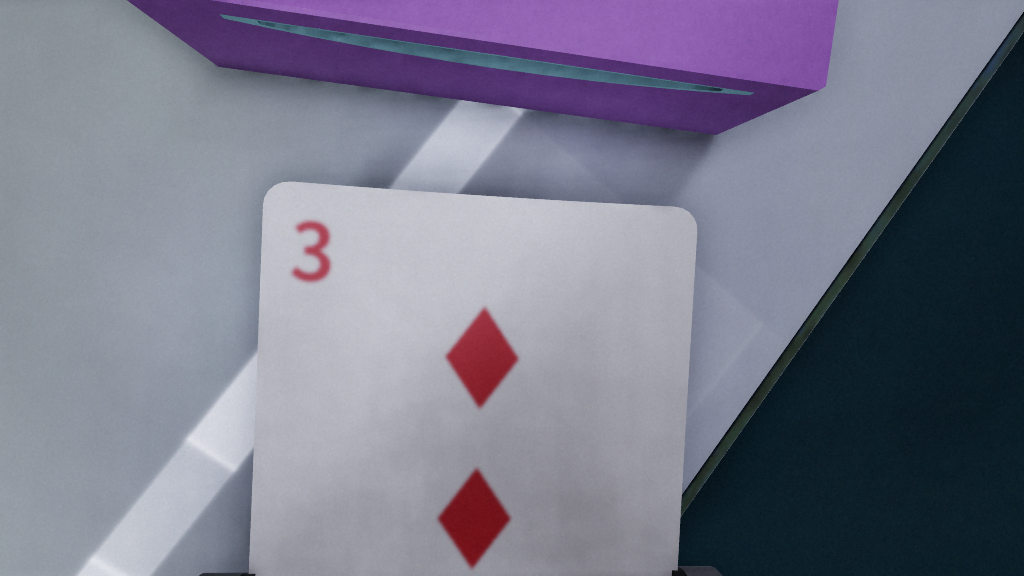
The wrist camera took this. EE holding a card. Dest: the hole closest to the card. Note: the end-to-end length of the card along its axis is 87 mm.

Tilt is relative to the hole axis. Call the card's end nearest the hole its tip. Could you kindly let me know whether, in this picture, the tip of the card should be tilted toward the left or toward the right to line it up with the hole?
The tip should be tilted toward the right.
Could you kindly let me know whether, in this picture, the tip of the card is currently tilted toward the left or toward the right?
The tip is tilted toward the left.
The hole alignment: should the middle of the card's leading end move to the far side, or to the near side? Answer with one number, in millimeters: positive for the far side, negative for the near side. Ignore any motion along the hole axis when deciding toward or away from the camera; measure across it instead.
0
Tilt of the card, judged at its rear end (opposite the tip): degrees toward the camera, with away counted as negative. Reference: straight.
3°
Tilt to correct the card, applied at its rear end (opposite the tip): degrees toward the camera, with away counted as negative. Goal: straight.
-3°
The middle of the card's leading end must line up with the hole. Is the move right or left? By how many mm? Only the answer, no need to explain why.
1 mm left
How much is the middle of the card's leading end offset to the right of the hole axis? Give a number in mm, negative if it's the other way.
1
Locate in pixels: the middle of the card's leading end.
[489, 195]
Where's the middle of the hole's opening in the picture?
[499, 62]
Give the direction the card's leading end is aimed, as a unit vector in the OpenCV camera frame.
[0.05, -1.00, -0.02]
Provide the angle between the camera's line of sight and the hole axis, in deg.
71
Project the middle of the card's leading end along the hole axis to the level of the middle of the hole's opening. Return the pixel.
[503, 63]
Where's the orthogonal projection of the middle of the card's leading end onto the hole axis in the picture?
[486, 194]
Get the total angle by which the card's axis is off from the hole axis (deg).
5
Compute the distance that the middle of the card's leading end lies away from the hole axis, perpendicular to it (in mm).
1
